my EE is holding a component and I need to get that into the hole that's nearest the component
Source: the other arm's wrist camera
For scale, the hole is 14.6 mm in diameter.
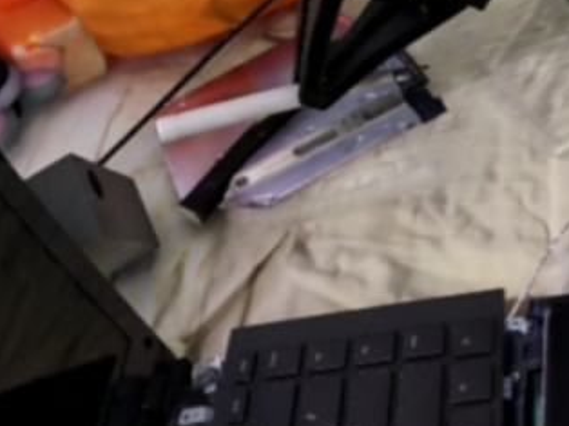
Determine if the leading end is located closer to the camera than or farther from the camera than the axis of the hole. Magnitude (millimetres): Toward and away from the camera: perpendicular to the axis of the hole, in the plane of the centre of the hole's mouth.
Can't tell exactly from this view: somewhere between 7 mm closer and 7 mm farther. A closer look or another angle would help.
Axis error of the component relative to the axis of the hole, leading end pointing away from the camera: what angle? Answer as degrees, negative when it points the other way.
-11
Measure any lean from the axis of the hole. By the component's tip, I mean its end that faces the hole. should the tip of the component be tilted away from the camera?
yes
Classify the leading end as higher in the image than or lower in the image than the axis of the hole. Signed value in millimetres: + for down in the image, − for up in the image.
-7
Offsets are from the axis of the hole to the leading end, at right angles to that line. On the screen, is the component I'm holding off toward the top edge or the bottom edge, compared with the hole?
top
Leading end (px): [157, 131]
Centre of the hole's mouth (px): [95, 184]
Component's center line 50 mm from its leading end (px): [266, 103]
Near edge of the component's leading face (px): [157, 132]
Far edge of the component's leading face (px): [157, 131]
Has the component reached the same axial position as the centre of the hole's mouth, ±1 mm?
No
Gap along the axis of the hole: 36 mm
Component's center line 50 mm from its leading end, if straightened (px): [260, 79]
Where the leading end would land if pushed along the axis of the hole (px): [88, 170]
